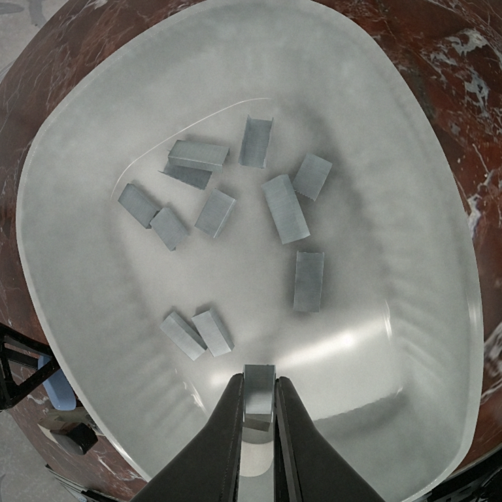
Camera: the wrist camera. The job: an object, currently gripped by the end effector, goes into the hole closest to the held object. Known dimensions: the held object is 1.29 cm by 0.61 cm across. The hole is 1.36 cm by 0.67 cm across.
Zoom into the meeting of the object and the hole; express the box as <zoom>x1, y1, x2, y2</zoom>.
<zoom>200, 370, 310, 480</zoom>
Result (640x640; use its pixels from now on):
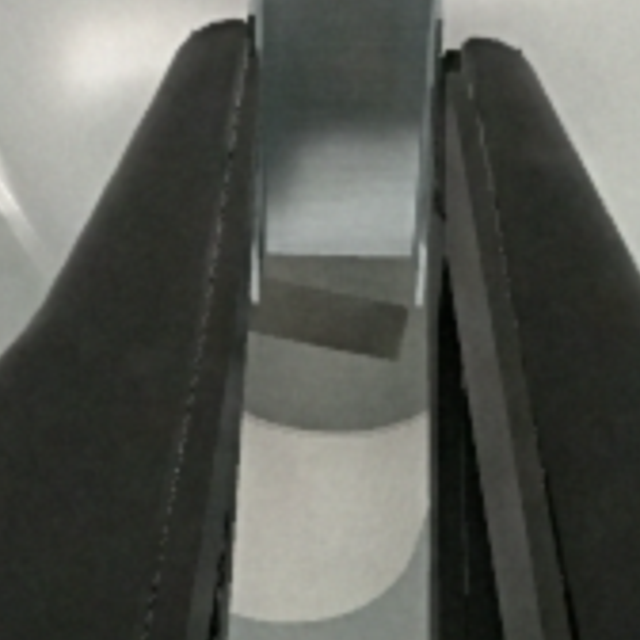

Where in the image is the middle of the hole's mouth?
(323, 318)

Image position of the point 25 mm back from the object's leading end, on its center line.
(345, 40)

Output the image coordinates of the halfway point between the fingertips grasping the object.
(343, 94)

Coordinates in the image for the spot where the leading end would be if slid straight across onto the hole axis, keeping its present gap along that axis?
(335, 259)

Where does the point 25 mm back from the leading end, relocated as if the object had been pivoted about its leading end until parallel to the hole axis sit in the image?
(384, 41)

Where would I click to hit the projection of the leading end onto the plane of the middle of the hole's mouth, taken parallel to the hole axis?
(325, 335)

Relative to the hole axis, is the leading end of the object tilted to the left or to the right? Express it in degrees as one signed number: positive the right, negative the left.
6

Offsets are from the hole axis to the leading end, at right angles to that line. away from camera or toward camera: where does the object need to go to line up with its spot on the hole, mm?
away from camera, 2 mm

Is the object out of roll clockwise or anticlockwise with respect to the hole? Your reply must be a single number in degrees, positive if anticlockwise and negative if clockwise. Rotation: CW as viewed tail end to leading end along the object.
9

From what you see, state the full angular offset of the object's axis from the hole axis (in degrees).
6 degrees
